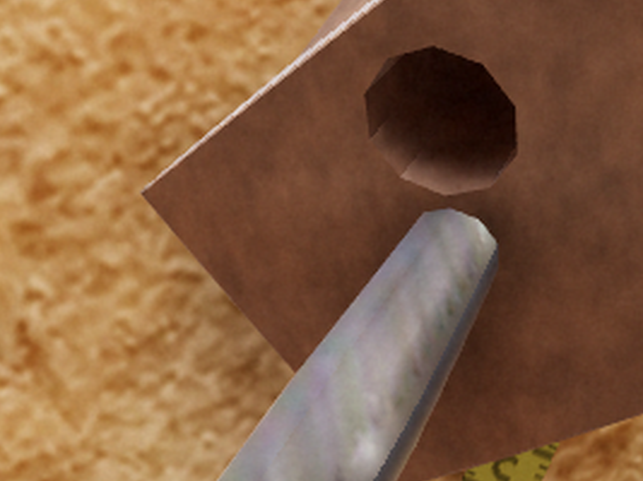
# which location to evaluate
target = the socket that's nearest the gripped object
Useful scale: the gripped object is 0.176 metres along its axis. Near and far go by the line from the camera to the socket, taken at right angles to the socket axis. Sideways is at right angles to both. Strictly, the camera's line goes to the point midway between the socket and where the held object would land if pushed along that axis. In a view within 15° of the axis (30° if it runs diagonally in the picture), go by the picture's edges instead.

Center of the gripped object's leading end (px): (453, 249)
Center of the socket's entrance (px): (439, 123)
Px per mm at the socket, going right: 10.0
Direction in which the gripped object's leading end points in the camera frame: [0.43, -0.52, 0.74]
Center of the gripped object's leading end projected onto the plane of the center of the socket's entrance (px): (467, 227)
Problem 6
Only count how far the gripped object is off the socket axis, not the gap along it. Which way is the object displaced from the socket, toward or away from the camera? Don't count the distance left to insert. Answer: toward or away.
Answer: away
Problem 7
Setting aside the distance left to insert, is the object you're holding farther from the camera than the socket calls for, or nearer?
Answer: Farther
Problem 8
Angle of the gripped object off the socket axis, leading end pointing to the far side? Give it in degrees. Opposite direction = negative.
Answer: 0
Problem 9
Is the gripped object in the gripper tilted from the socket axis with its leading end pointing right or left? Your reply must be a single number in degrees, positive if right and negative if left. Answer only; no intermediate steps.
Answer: -1
